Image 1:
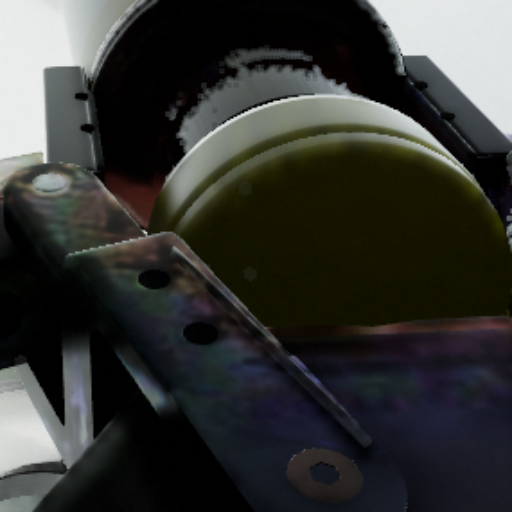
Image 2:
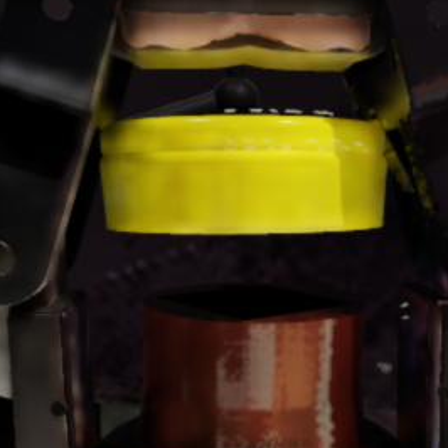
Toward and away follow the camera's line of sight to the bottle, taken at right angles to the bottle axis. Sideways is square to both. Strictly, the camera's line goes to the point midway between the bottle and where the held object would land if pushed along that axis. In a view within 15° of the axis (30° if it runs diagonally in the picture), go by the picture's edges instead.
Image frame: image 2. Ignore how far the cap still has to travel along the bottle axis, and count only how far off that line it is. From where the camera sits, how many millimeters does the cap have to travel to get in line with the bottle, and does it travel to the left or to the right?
1 mm, to the right

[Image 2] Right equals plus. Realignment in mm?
1 mm

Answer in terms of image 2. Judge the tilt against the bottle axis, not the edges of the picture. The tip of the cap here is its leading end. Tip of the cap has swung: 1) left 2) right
2

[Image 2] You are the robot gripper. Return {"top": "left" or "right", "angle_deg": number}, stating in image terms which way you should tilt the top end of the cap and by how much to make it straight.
{"top": "right", "angle_deg": 2}

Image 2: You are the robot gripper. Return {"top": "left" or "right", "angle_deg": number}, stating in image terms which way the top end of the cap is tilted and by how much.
{"top": "left", "angle_deg": 2}

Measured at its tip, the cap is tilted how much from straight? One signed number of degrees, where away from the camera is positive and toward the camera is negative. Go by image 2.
-2°

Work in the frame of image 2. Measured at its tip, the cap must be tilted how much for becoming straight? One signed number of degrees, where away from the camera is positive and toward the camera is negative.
+2°

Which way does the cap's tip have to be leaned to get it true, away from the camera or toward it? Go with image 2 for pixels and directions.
Away

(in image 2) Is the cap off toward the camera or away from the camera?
away from the camera
